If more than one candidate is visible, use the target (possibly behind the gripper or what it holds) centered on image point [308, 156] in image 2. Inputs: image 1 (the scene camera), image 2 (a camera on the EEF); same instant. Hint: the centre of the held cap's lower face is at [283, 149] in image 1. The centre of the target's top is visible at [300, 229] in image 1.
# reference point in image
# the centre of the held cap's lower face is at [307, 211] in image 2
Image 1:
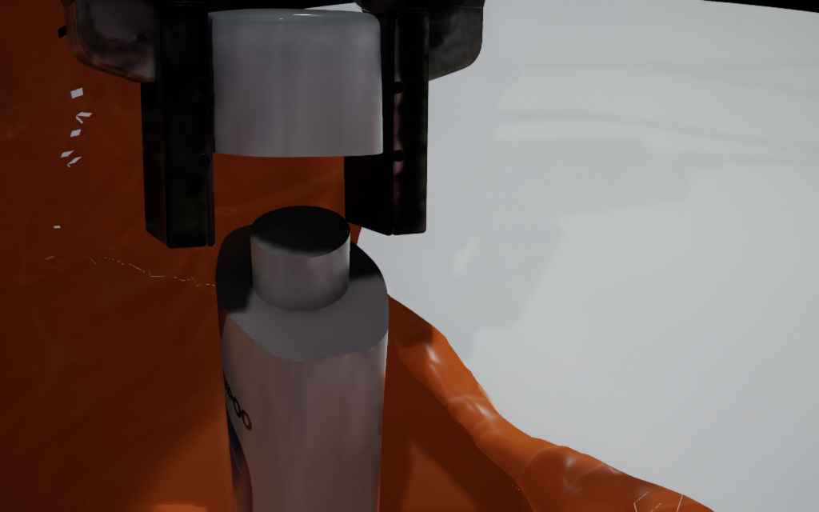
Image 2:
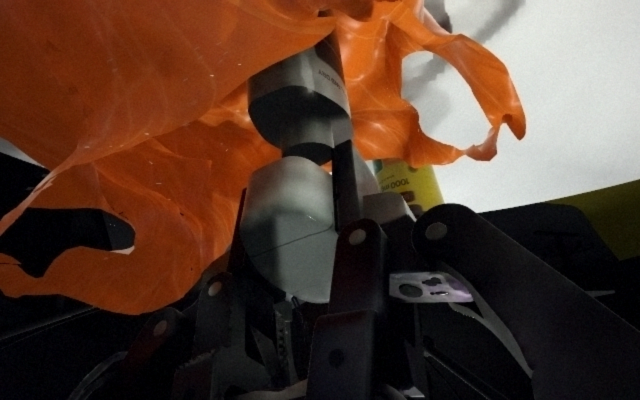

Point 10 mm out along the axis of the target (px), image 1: [299, 181]
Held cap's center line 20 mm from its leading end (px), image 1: [281, 27]
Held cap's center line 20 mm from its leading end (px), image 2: [306, 260]
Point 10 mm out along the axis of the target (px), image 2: [311, 183]
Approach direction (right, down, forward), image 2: [-0.11, -0.91, 0.39]
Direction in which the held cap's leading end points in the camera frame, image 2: [-0.01, -0.68, 0.73]
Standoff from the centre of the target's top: 18 mm
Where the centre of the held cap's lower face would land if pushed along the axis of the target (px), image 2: [303, 162]
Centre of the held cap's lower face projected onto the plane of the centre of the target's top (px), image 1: [285, 239]
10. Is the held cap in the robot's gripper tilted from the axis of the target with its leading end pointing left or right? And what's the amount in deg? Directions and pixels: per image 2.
Right, 5 deg
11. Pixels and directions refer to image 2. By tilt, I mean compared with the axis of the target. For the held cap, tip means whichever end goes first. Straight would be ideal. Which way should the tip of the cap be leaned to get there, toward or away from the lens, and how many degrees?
Toward the lens, 24°
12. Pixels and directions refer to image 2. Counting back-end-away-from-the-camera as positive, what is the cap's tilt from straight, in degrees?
-24 degrees
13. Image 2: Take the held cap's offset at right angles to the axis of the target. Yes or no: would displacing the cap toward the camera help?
Yes
